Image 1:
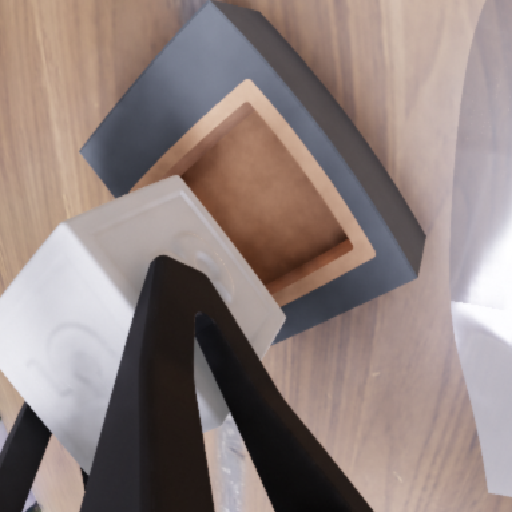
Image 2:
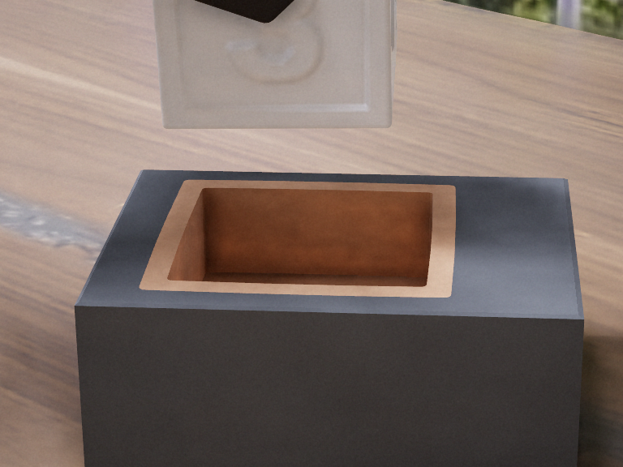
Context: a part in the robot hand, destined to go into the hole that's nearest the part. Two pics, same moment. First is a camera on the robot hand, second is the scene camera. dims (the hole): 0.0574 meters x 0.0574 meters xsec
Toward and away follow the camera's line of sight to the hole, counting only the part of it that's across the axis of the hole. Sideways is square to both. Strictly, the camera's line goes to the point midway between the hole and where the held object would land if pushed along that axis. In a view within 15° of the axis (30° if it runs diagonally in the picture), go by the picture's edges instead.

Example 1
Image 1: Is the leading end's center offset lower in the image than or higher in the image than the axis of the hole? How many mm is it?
lower, 5.8 mm
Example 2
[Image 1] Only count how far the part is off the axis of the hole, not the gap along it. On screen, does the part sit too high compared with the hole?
No
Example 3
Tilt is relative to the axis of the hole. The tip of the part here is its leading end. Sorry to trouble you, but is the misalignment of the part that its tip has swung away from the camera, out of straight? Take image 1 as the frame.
Yes
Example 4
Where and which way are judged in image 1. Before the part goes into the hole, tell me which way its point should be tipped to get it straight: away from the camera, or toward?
Toward
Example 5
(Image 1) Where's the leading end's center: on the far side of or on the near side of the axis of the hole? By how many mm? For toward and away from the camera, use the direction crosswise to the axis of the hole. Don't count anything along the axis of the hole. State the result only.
far side, 15.0 mm
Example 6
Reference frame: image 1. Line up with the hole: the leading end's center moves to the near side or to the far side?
near side
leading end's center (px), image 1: (175, 287)
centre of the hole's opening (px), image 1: (240, 217)
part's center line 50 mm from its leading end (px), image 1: (77, 371)
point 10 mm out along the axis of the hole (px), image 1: (227, 226)
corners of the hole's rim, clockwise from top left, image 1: (142, 195), (247, 98), (356, 248), (231, 316)
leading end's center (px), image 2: (285, 84)
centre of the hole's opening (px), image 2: (307, 234)
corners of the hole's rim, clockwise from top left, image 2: (201, 187), (434, 192), (428, 287), (164, 280)
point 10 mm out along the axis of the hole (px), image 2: (306, 193)
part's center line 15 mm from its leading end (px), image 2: (282, 24)
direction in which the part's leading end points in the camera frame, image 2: [0.03, 0.88, 0.48]
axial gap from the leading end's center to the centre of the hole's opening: 31.3 mm
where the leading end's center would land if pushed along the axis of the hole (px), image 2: (287, 209)
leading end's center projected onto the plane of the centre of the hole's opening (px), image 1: (221, 251)
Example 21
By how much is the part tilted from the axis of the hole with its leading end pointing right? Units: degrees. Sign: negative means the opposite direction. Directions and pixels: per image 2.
1
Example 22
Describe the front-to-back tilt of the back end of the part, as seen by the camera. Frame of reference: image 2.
Leaning toward the camera
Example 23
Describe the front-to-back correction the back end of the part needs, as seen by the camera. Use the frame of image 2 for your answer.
Leaning away from the camera
